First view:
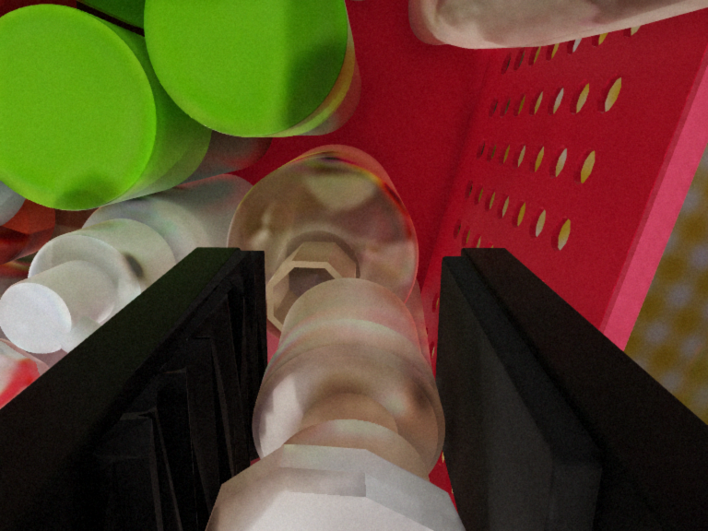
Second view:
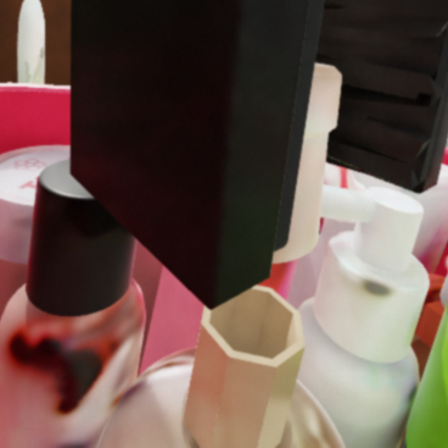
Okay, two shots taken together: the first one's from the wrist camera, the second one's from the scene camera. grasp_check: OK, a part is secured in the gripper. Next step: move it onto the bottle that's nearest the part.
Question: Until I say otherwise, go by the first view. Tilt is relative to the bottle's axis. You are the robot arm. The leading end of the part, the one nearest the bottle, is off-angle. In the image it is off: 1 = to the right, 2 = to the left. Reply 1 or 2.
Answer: 2

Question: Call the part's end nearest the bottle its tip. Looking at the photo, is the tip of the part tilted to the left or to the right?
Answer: To the left.

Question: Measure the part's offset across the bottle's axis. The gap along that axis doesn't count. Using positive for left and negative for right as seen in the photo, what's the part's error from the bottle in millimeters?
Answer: -9.3 mm

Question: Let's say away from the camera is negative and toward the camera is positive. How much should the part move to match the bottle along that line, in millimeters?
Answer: -3.2 mm

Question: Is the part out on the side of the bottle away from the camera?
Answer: No

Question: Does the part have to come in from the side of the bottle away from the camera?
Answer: No

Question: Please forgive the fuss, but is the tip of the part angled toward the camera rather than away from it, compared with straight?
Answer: Yes
